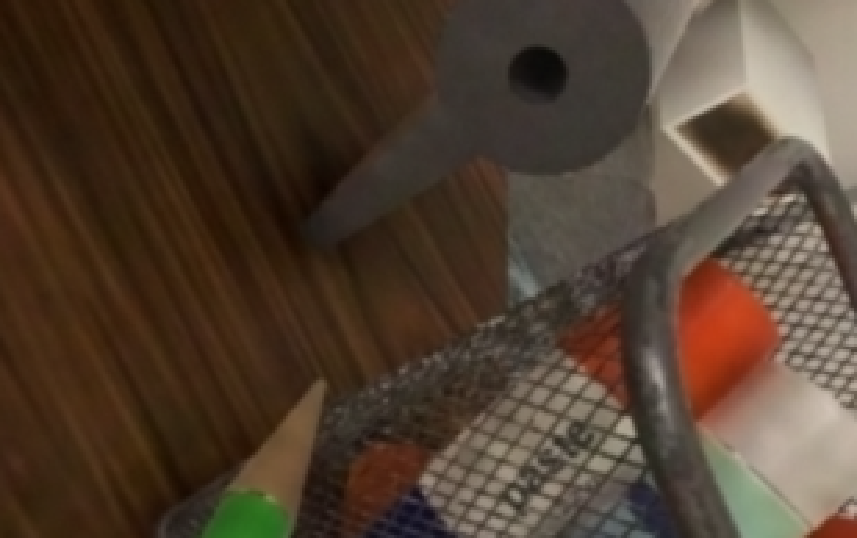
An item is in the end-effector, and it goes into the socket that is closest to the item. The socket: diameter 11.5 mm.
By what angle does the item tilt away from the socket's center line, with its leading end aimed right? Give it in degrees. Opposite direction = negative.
-8
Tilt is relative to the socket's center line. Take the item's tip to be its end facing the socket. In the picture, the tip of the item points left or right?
left
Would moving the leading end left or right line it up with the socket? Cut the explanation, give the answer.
right
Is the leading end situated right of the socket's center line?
no
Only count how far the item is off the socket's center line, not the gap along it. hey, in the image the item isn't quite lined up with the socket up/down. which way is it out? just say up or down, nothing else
down
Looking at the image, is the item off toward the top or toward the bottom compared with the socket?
It's off toward the bottom of the image.
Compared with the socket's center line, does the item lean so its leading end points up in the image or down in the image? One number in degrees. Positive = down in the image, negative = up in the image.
+2
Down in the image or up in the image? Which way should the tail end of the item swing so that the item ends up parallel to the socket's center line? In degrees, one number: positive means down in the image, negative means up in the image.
+2
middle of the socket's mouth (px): x=537, y=75
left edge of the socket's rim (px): x=508, y=70
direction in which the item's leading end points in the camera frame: [0.32, -0.61, 0.73]
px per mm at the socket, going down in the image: 5.1
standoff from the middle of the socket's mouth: 95.7 mm
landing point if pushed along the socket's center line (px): x=527, y=98
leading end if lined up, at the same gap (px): x=331, y=356
